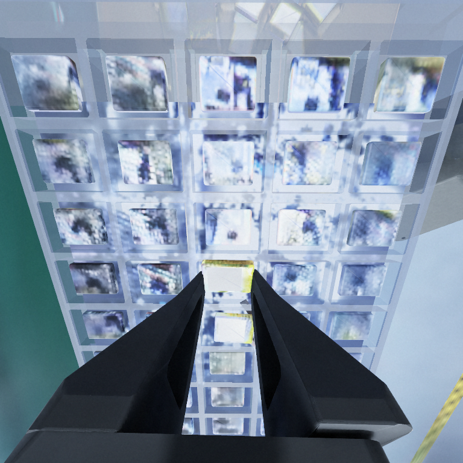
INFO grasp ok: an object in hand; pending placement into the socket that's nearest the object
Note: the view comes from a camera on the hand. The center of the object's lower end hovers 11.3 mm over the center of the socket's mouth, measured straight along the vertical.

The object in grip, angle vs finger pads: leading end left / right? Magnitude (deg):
Hard to tell from this view: somewhere between 7.0 degrees left and 23.0 degrees right. I'd look again from closer, or from another side.

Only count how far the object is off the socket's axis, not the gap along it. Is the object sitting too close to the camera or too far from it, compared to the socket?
Too close

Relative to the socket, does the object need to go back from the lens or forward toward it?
Back from the lens, 15 mm.

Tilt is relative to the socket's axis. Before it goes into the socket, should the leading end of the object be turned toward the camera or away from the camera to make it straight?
away

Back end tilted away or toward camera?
away

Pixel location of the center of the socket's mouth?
[228, 283]

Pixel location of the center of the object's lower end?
[228, 273]

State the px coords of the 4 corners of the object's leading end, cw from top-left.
[202, 258], [254, 259], [250, 287], [205, 286]

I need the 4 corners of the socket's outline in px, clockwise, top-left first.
[196, 261], [259, 261], [257, 304], [198, 303]

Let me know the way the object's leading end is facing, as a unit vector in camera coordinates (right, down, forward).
[0.02, -0.54, 0.84]

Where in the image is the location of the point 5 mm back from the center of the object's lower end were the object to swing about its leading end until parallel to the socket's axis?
[227, 277]

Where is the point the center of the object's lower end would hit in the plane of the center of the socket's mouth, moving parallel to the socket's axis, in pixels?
[228, 265]
